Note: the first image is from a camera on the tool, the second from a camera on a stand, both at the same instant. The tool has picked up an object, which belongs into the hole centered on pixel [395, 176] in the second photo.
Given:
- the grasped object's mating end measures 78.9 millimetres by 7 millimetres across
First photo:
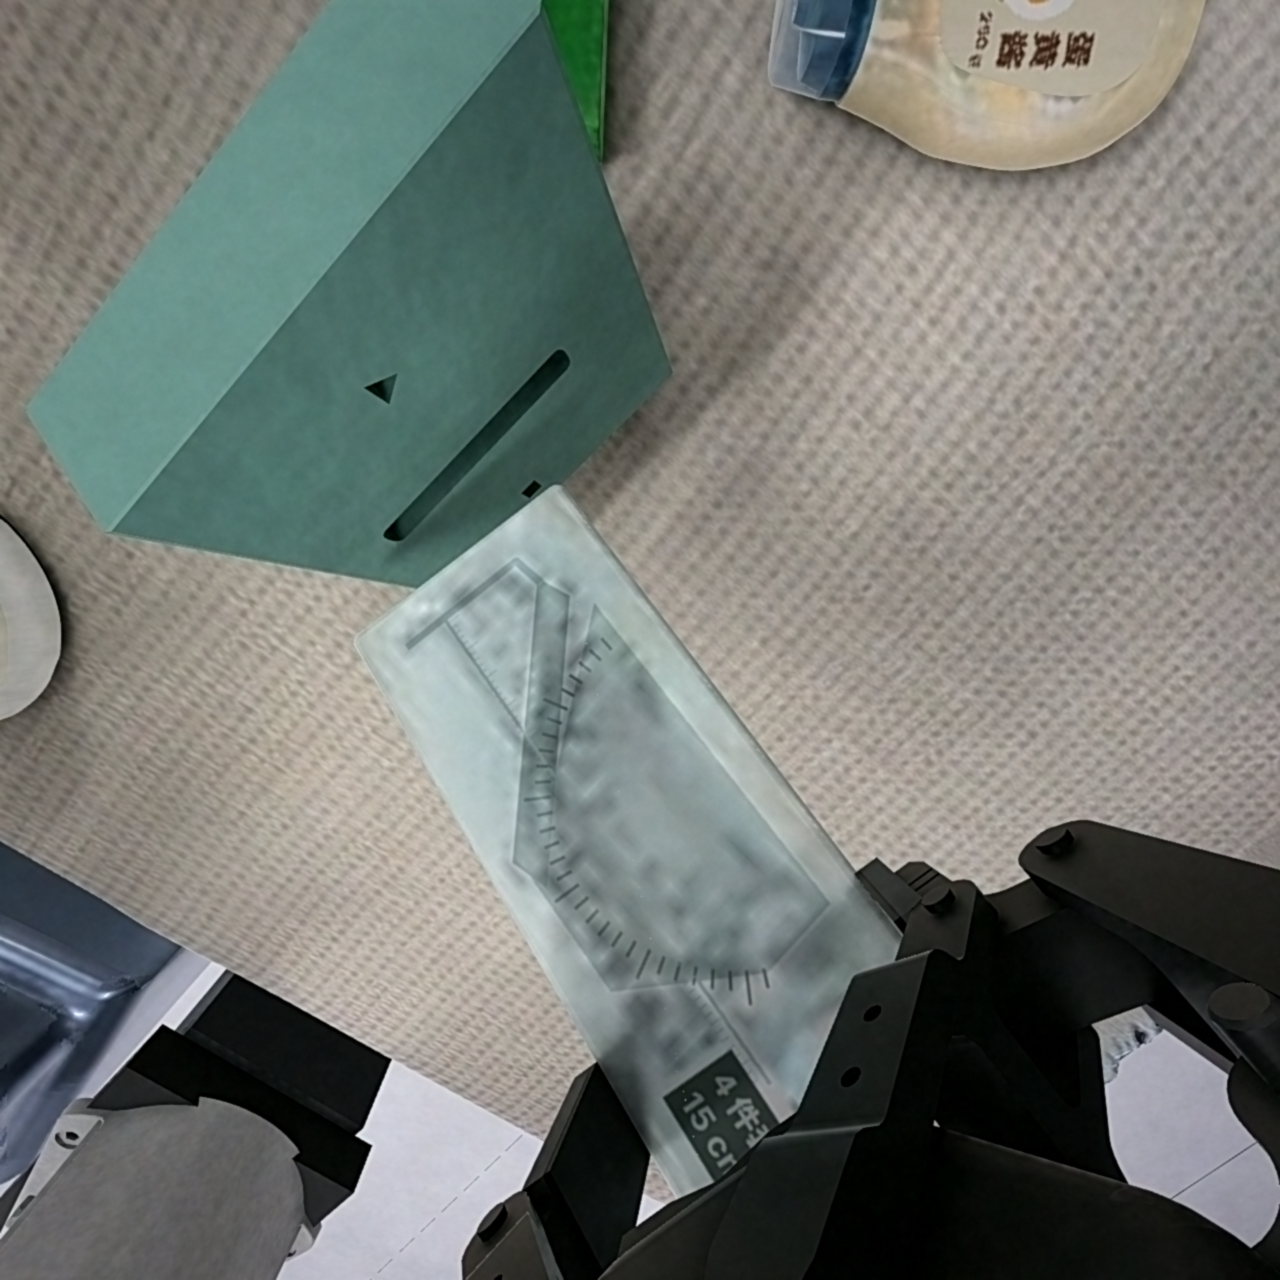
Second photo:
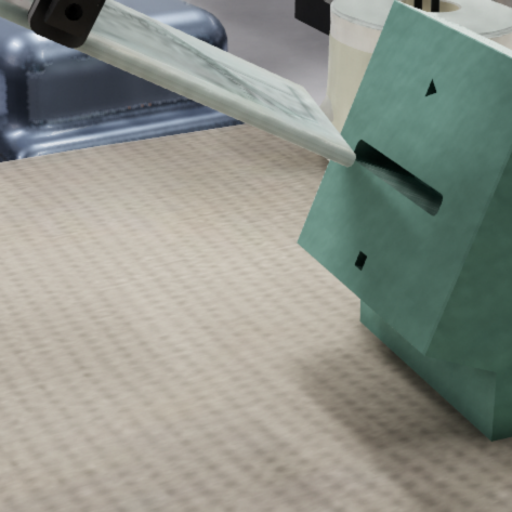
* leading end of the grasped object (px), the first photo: (456, 562)
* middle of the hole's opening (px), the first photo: (475, 451)
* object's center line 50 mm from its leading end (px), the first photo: (543, 696)
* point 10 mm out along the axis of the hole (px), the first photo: (493, 472)
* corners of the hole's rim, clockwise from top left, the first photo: (560, 345), (573, 363), (400, 543), (379, 536)
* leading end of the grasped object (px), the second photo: (327, 126)
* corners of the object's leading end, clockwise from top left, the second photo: (305, 87), (359, 157), (352, 169), (298, 99)
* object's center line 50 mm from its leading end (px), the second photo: (232, 83)
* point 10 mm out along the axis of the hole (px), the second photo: (377, 170)
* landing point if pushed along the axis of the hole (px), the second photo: (377, 142)
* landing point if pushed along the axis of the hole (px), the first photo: (406, 499)

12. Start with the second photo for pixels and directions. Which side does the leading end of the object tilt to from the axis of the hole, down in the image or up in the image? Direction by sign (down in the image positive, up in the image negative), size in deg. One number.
+6

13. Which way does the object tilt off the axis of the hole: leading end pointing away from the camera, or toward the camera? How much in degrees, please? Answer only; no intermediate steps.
toward, 2 deg

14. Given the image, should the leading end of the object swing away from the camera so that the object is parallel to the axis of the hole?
yes

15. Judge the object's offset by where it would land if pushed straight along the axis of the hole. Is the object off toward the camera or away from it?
away

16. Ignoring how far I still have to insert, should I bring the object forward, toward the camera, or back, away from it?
I should bring it forward.

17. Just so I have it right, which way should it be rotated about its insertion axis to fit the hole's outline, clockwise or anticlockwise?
Anticlockwise

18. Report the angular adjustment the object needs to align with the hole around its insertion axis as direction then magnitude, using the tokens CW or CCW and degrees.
CCW 8
